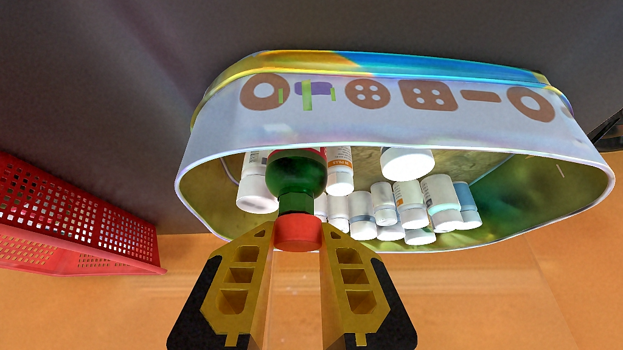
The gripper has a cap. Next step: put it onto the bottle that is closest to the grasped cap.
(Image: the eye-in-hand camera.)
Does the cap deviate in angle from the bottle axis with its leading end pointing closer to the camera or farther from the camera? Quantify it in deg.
0.1 deg farther

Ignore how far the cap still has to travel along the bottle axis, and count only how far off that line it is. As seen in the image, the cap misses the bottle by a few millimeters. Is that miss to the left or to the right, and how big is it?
To the right, 1.8 mm

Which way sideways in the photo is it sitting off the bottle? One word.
right

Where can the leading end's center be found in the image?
(298,221)

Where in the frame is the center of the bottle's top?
(295,217)

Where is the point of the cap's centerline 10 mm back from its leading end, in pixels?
(298,238)

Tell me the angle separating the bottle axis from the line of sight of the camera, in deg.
69.0

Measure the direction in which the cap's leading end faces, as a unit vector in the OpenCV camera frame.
[0.00, -0.85, 0.52]

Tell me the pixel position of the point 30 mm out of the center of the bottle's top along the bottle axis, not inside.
(293,271)

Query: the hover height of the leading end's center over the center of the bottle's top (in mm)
2.6

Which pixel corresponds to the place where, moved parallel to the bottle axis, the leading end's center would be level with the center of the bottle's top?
(298,217)

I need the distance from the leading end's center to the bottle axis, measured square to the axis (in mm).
1.8
